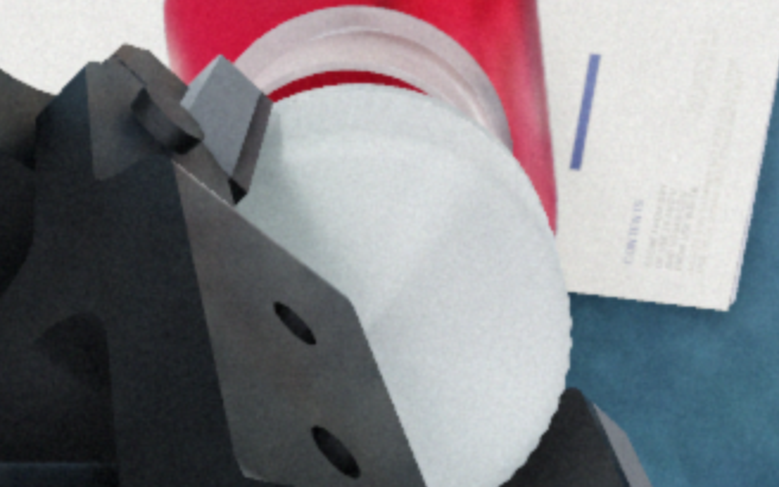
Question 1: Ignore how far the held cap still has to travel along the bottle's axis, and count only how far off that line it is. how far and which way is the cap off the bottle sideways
2.2 mm right
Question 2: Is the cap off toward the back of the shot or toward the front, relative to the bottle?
Toward the back
